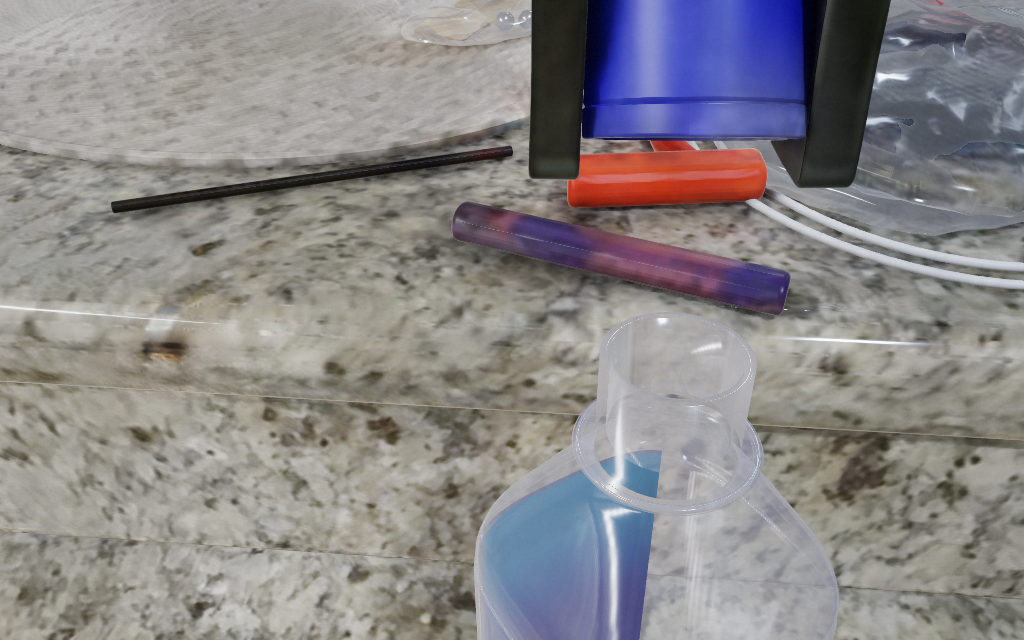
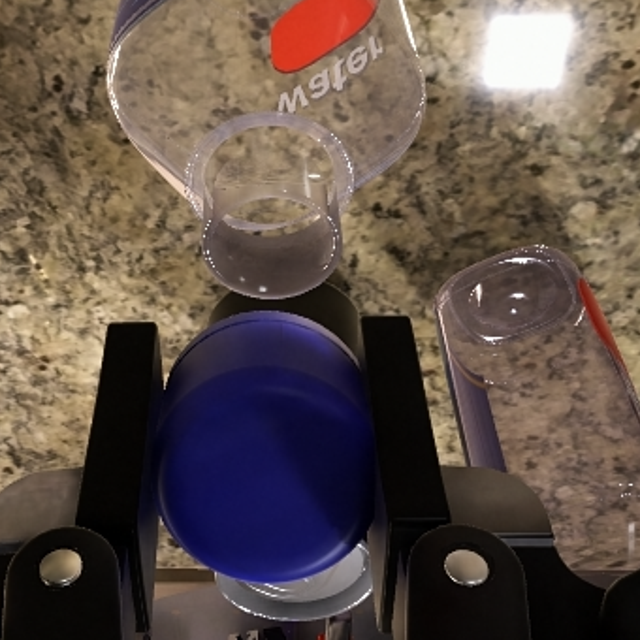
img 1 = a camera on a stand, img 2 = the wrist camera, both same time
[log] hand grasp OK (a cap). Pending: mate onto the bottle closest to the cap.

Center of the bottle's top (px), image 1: (677, 355)
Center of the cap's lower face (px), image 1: (692, 139)
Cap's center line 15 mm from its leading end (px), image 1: (697, 26)
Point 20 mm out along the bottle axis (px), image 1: (691, 250)
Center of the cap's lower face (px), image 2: (266, 408)
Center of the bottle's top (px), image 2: (271, 247)
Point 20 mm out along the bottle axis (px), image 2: (274, 326)
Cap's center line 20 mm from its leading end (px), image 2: (266, 473)
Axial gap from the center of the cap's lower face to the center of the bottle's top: 37.6 mm
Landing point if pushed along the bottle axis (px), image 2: (262, 245)
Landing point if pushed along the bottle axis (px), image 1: (666, 353)
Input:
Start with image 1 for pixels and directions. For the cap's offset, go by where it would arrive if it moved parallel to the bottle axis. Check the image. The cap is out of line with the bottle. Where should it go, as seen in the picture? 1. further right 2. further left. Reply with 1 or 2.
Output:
1
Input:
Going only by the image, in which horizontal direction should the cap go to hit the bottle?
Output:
Rightward
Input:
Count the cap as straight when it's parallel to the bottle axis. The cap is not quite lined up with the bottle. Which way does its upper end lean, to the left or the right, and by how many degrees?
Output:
To the left, 5°
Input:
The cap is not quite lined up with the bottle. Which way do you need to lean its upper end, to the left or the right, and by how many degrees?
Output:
To the right, 5°
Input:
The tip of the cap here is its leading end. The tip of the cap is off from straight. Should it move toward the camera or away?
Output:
away
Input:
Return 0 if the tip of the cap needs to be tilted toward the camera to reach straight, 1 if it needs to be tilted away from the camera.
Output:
1
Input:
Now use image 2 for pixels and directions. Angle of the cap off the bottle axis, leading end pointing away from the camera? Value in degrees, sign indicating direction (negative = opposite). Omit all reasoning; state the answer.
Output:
25
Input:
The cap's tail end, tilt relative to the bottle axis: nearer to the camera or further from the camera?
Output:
Nearer
